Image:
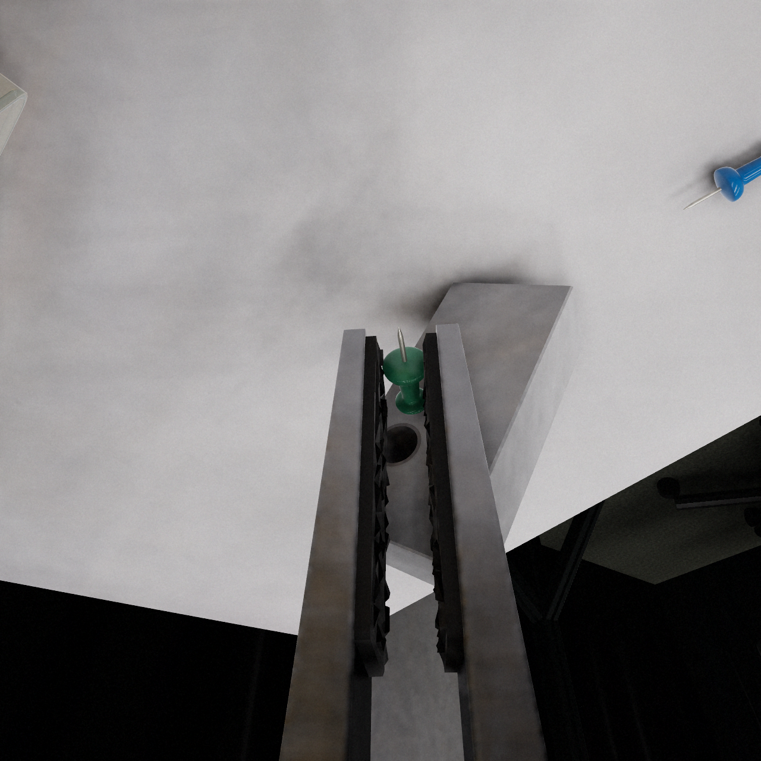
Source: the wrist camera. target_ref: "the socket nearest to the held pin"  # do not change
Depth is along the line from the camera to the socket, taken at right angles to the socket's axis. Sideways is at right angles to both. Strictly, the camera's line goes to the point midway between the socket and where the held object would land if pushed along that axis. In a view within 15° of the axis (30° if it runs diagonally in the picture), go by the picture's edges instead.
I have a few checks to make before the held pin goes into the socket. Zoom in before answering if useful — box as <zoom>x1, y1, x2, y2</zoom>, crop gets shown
<zoom>280, 310, 540, 570</zoom>
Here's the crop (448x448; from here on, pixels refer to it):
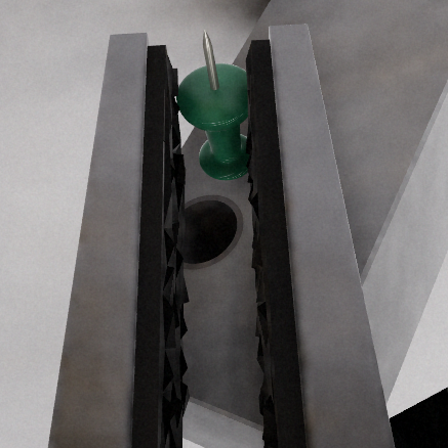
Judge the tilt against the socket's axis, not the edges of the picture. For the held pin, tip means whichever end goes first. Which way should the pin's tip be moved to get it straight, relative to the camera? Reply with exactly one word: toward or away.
toward
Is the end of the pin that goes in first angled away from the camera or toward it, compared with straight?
away
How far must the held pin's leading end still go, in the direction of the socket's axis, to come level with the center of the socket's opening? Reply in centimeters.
1.48 cm
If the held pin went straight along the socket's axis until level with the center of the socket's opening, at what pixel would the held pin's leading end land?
[266, 224]
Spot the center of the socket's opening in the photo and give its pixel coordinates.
[201, 231]
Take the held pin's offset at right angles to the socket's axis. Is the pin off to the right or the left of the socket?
It's off to the right.
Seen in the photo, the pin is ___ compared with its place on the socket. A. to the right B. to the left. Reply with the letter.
A
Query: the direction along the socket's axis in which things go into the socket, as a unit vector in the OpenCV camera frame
[0.39, 0.63, 0.67]
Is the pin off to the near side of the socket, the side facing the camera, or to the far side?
near
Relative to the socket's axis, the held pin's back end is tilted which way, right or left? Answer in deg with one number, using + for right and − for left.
+11
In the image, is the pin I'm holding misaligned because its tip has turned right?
No
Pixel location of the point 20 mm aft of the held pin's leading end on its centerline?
[206, 43]
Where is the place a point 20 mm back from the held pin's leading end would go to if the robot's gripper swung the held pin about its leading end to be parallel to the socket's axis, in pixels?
[162, 44]
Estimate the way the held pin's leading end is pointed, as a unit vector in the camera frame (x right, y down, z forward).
[0.16, 0.63, 0.76]
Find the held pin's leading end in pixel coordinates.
[227, 157]
